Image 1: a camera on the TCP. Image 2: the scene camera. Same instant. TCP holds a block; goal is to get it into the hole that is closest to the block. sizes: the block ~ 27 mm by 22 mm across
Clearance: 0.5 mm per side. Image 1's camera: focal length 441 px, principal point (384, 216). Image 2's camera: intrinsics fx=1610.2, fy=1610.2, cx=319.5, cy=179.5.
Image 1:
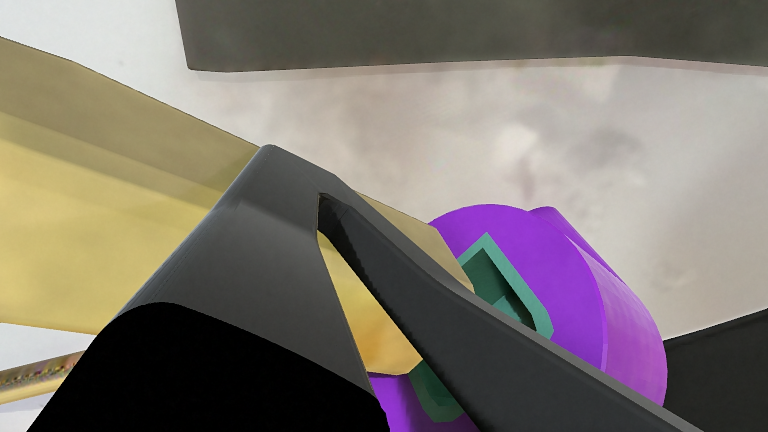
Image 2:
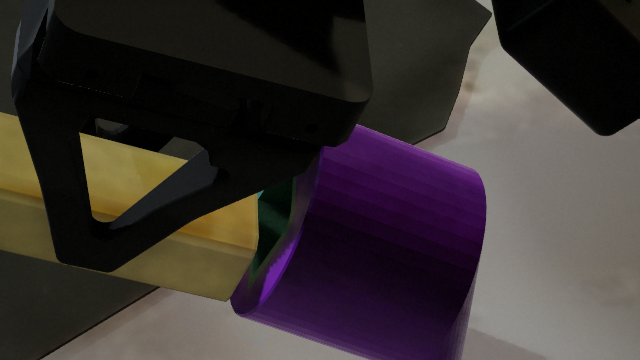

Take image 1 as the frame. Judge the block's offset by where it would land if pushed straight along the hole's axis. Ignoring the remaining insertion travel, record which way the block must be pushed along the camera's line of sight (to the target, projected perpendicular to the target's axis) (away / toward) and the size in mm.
Toward, 9 mm
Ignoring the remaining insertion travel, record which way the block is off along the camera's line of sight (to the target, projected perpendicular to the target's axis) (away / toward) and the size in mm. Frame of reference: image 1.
Away, 9 mm
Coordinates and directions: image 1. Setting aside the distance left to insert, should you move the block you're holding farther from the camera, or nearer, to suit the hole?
Nearer
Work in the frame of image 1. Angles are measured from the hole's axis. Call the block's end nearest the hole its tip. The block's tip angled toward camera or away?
toward
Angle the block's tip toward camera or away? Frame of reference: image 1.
away
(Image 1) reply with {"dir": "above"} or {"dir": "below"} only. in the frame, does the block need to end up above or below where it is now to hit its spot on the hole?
{"dir": "below"}
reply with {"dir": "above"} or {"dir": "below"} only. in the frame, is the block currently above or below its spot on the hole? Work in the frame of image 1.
{"dir": "above"}
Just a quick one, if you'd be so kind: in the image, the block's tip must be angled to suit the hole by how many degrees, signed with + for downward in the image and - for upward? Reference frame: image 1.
+2°
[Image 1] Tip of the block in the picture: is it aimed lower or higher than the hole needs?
higher
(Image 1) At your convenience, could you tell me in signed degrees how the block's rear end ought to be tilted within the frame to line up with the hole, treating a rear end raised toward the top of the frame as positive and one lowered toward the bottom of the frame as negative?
+2°
